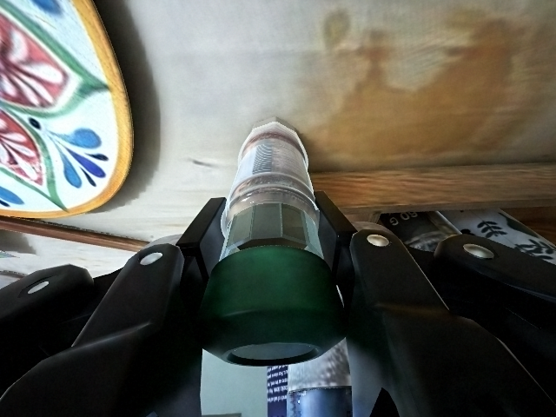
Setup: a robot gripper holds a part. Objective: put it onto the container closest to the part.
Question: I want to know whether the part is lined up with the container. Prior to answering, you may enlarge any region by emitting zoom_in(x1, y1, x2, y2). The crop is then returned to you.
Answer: zoom_in(150, 200, 340, 390)
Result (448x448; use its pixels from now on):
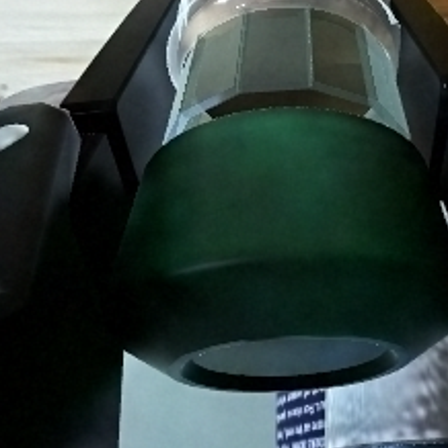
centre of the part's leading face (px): (287, 193)
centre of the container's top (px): (287, 162)
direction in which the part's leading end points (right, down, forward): [-0.05, -0.64, 0.76]
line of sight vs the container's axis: 58.8°
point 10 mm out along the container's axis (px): (287, 234)
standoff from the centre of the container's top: 2.7 mm
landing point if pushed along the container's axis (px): (287, 175)
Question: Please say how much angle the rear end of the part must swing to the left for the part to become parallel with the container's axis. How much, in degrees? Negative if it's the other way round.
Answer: 1.3
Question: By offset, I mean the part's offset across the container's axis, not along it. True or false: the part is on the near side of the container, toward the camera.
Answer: False
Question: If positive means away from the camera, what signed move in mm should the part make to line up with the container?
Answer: -3.7 mm
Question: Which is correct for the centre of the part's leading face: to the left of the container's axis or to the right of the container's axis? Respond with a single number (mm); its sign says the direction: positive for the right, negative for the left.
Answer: -0.1
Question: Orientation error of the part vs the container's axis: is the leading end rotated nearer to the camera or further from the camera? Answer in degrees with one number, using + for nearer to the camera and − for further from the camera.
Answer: 0.0
